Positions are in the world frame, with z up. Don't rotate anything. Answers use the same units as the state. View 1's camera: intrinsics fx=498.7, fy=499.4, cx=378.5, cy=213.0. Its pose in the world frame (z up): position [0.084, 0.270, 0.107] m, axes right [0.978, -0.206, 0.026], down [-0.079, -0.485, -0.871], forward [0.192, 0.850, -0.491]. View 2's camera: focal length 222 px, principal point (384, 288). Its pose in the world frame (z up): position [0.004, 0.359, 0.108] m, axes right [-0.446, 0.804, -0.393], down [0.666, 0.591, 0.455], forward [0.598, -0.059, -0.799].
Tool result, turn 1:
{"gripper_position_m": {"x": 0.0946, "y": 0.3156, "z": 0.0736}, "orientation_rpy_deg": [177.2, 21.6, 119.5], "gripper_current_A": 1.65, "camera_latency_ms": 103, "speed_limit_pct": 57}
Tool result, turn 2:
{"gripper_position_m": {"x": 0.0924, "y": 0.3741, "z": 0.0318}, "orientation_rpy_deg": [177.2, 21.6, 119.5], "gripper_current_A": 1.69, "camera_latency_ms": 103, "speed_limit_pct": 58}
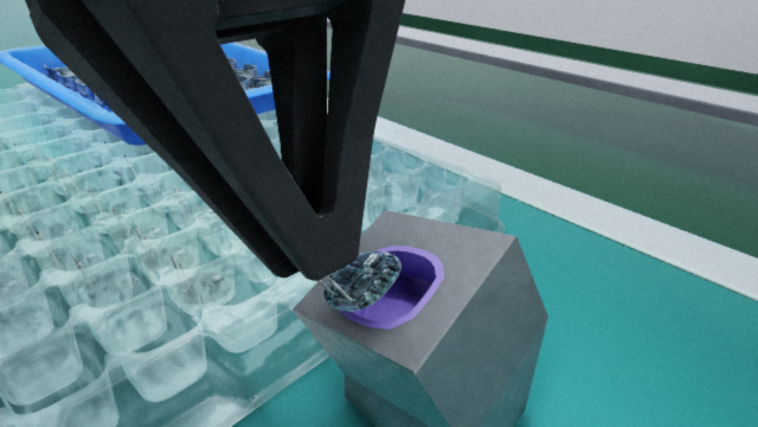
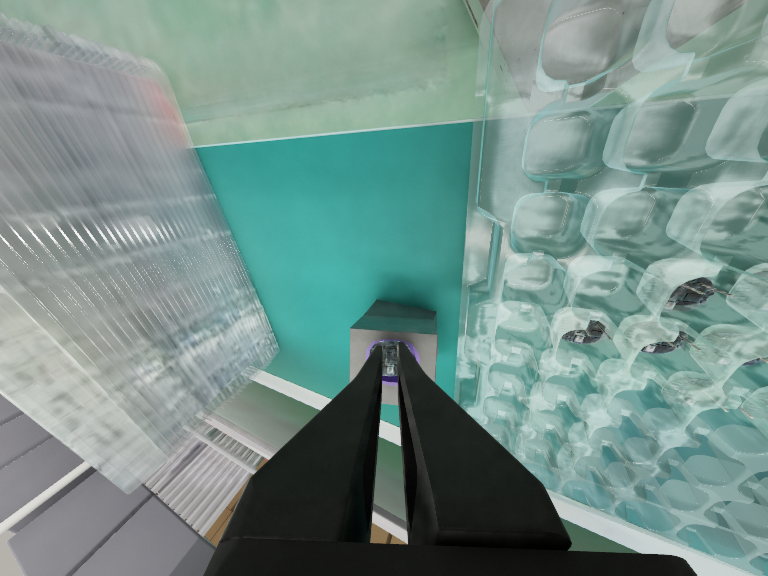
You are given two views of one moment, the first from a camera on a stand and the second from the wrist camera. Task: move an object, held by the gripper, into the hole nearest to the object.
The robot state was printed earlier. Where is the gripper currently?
{"x": 0.0924, "y": 0.3741, "z": 0.0318}

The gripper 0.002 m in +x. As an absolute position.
{"x": 0.0944, "y": 0.3741, "z": 0.0318}

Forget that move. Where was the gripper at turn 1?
{"x": 0.0946, "y": 0.3156, "z": 0.0736}

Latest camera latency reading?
103 ms
